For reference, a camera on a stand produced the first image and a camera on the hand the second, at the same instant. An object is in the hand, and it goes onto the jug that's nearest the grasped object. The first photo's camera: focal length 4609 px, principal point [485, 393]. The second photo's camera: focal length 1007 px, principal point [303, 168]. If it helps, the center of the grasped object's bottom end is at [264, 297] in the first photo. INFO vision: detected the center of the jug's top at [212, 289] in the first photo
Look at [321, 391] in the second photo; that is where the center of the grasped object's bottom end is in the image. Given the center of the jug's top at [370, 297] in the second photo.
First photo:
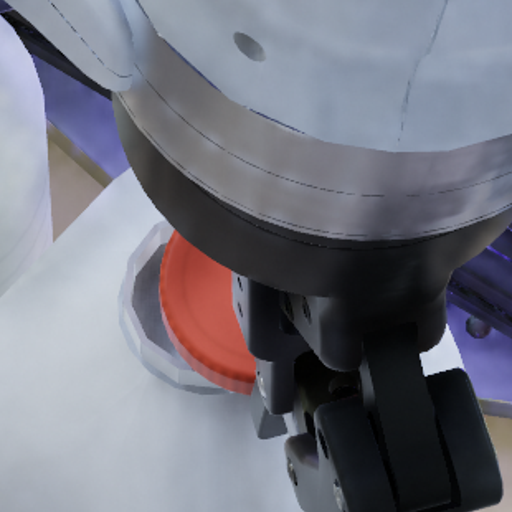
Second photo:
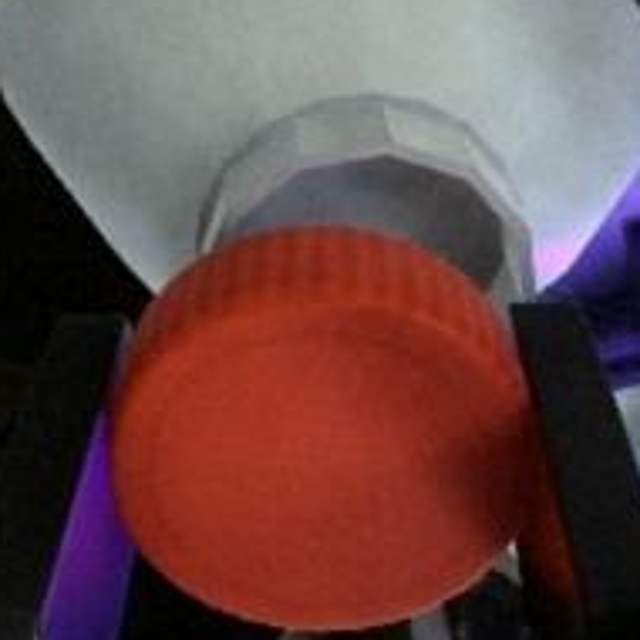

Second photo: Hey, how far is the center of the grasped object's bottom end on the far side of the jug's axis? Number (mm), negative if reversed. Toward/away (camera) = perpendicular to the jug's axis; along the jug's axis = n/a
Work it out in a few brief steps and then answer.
The second photo: leading end at [321, 391], jug at [370, 297]
The first photo: leading end at [264, 297], jug at [212, 289]
Let g be the gap along the axis, d the offset away from the second photo's camera, and s the offset to the right in the second photo
s ≈ -5.9 mm
In the second photo it looks 8.6 mm out along the axis: 0.55 g + 0.84 d + 0.04 s = 8.6
In the first photo it looks 10.0 mm across the axis (right is positive): 0.93 d - 0.36 s = 10.0
Solving: g = 3.1 mm, d = 8.5 mm
=> 8.5
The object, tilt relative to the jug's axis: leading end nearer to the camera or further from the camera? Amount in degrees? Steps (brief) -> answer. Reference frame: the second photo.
If it were straight, the object would be seen about 38° from end-on
It's seen about 37° from end-on
Its rear end leans 38 - 37 = 1° nearer to the camera, so its leading end points further from the camera
=> 1° further
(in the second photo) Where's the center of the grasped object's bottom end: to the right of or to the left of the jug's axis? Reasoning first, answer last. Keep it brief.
Leading end at [321, 391], jug at [370, 297]
Gap along the axis ≈ 3.3 mm
Pushed straight on, it lands at [319, 371]
Its miss has a component of 57.9 px to the left
Scale that way ≈ 9.75 px/mm
Offset = 57.9 / 9.75 = 5.9 mm
=> Left
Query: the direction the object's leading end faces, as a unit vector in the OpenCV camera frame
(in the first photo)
[-0.06, 0.24, 0.97]
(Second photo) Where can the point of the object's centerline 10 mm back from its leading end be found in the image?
[319, 457]
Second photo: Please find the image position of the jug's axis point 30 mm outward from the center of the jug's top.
[404, 520]
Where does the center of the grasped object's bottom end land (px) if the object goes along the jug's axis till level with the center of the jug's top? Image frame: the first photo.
[263, 303]
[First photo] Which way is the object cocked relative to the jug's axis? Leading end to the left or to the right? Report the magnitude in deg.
0°
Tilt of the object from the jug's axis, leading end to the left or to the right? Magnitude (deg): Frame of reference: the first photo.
0°
